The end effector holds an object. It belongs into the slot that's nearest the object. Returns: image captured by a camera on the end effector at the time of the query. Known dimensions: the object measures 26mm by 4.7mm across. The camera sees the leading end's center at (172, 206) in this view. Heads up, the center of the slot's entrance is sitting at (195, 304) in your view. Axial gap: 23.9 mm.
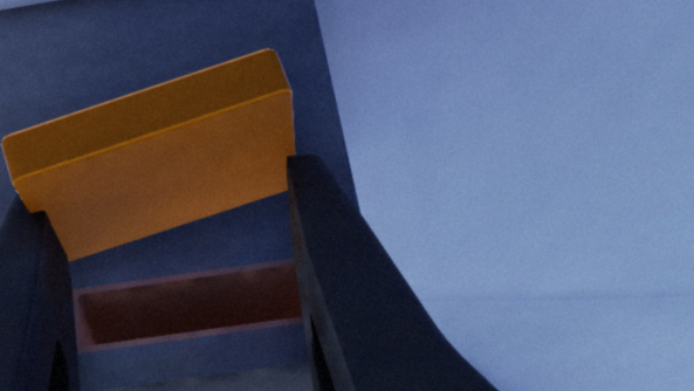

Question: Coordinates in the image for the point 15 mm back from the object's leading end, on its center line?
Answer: (156, 156)

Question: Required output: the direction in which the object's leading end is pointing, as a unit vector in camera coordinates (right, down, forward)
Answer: [0.19, 0.38, 0.91]

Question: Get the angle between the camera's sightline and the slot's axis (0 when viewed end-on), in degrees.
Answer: 27°

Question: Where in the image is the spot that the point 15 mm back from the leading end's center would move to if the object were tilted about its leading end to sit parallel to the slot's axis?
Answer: (153, 128)

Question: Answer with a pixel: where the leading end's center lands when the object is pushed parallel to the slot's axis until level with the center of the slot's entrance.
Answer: (196, 307)

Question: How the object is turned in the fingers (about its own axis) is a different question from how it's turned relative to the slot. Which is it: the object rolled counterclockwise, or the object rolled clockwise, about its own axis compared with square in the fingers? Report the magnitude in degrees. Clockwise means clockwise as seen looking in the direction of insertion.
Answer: counterclockwise, 12°

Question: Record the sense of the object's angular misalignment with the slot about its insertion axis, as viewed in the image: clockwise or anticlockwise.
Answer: anticlockwise

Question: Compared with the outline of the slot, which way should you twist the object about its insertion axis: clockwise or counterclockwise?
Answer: Twist it clockwise.

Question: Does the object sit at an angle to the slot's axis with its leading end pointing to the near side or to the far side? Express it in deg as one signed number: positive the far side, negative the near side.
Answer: 12

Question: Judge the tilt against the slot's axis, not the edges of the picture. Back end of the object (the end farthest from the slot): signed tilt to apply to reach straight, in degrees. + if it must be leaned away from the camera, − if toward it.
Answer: 12°
